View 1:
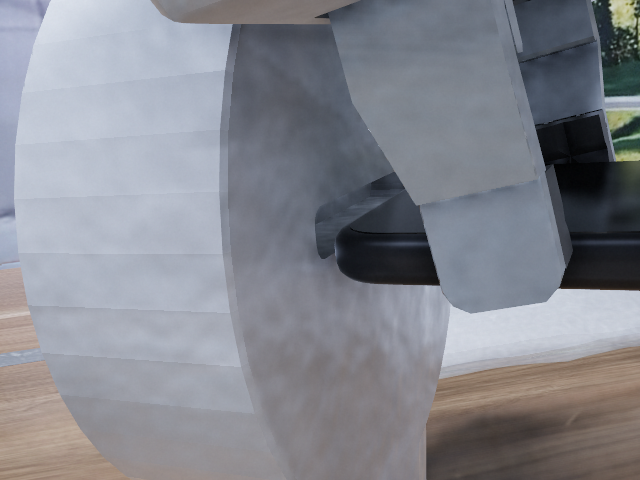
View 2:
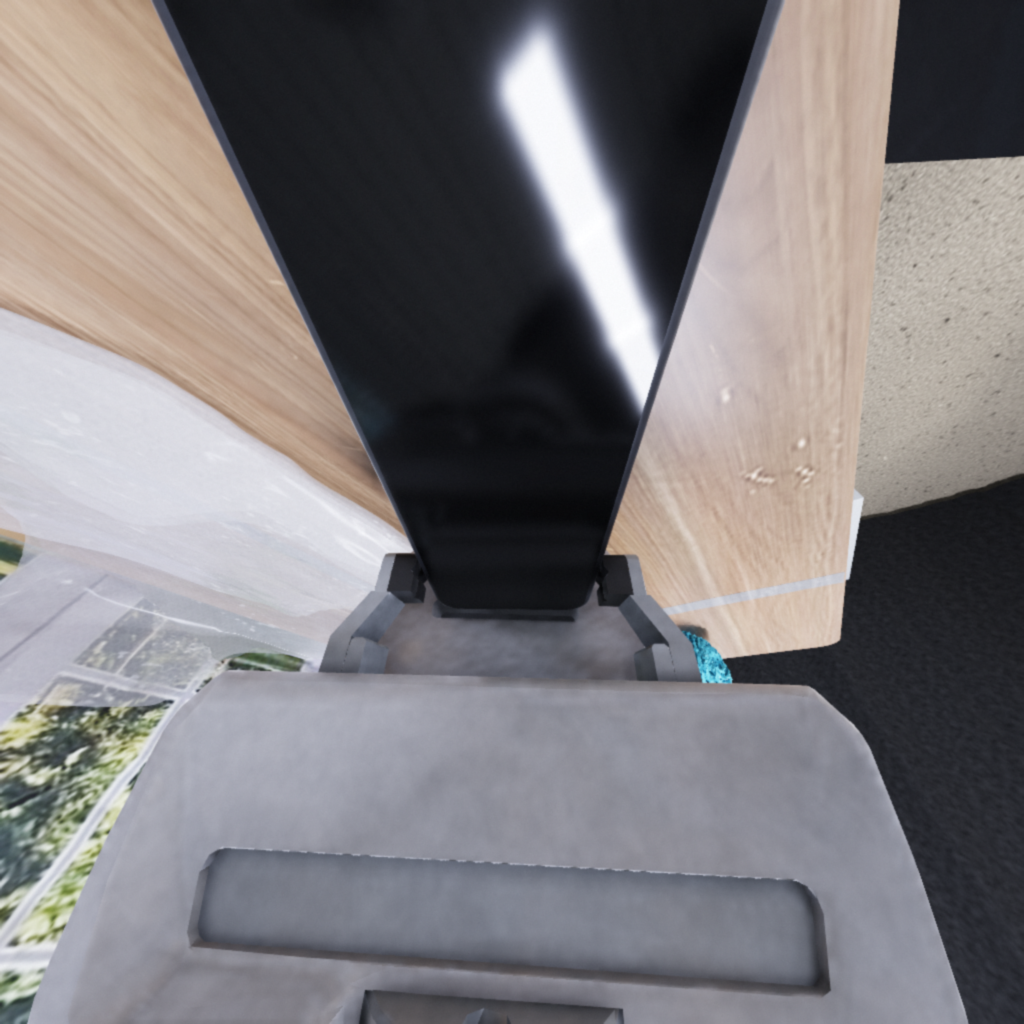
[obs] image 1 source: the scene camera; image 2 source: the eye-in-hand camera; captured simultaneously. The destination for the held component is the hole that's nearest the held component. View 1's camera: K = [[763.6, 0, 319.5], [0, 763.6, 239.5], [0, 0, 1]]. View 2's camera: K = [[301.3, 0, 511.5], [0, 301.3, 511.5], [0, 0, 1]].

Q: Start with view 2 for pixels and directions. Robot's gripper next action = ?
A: Shift the held component 5.1 mm to the left and 2.1 mm toward the viewer. Then push it straight in.
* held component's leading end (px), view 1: [384, 216]
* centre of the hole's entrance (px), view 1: [382, 200]
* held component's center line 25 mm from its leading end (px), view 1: [495, 215]
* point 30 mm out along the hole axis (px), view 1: [513, 196]
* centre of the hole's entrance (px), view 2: [504, 610]
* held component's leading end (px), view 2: [512, 603]
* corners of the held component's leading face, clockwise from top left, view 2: [455, 595], [572, 596], [573, 611], [452, 610]
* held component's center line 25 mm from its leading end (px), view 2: [510, 578]
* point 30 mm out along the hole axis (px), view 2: [498, 580]
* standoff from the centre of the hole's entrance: 2.0 mm
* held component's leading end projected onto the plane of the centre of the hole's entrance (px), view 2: [513, 604]
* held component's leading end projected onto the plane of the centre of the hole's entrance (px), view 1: [376, 216]

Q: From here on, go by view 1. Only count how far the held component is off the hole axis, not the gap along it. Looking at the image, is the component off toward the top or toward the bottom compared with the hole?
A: It's off toward the bottom of the image.

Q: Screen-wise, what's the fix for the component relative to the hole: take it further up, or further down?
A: Take it further up on the screen.

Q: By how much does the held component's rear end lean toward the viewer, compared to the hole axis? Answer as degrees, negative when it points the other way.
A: 1
